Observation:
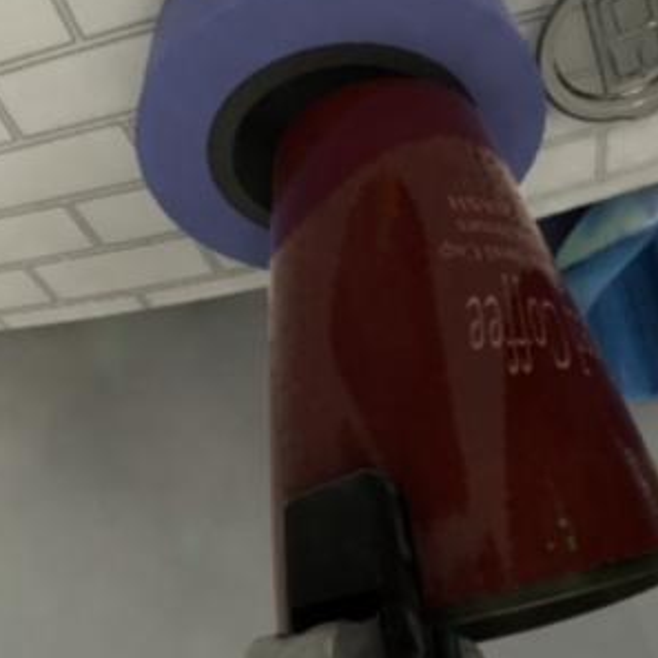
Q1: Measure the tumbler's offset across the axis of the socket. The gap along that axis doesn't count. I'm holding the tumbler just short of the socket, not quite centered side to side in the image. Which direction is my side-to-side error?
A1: Rightward.
